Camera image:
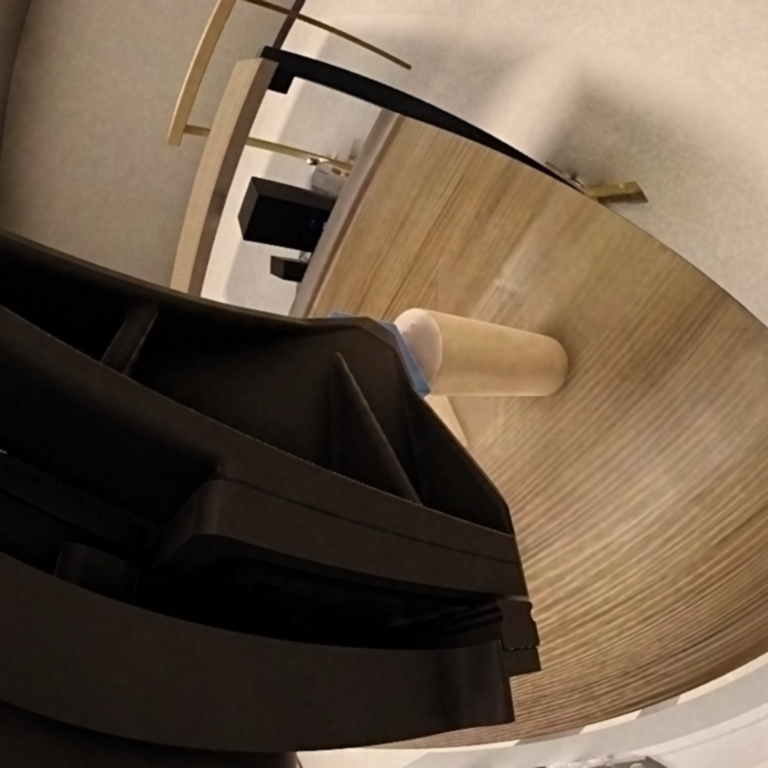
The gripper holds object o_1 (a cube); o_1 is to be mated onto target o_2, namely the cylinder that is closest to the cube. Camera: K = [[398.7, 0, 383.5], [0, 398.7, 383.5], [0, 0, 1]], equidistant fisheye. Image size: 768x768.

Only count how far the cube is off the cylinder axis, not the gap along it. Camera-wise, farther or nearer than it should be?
Farther

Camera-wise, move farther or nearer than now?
Nearer

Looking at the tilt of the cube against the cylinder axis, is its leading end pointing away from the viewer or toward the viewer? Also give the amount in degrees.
15 deg away

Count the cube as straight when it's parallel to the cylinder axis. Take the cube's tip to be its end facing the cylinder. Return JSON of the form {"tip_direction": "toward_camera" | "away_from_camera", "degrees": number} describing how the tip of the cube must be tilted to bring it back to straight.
{"tip_direction": "toward_camera", "degrees": 15}

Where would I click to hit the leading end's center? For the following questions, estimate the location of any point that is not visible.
x=382, y=380

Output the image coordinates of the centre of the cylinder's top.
x=409, y=351

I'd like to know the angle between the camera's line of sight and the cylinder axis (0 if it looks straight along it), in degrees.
50

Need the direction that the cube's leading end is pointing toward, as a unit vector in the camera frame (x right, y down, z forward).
[0.61, 0.01, 0.79]

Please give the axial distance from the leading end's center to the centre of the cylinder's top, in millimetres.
7.6

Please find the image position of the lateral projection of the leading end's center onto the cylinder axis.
x=392, y=349

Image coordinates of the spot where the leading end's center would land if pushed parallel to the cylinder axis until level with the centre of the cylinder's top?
x=399, y=381

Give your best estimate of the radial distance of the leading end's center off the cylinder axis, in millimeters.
11.4
